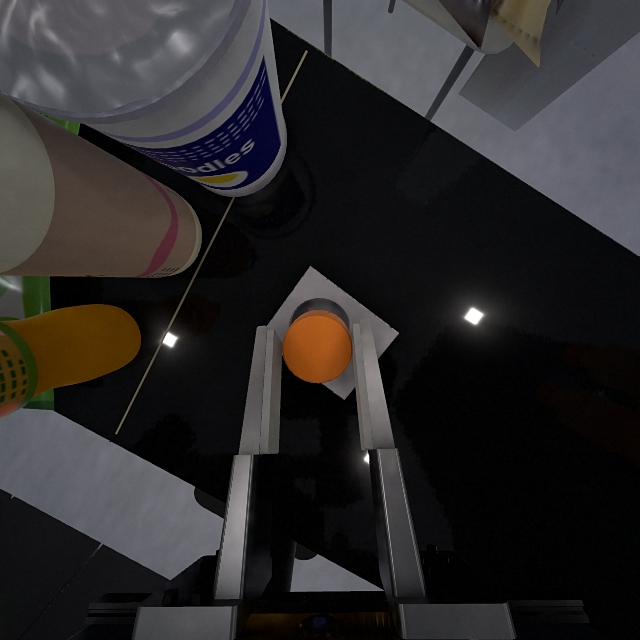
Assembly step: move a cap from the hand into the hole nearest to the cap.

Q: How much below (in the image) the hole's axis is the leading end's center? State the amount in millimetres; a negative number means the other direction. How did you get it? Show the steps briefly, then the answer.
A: Leading end at [318, 341], hole at [319, 328]
Gap along the axis ≈ 18.7 mm
Pushed straight in, it lands at [320, 333]
Its miss has a component of 4.9 px down in the image
Scale that way ≈ 1.68 px/mm
Offset = 4.9 / 1.68 = 2.9 mm
=> 2.9
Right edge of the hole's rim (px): [350, 329]
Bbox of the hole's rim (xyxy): [288, 298, 350, 358]
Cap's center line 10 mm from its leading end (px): [317, 345]
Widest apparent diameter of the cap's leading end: 63 px
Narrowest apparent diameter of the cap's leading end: 61 px
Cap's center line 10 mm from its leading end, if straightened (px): [317, 346]
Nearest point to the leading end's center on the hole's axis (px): [317, 335]
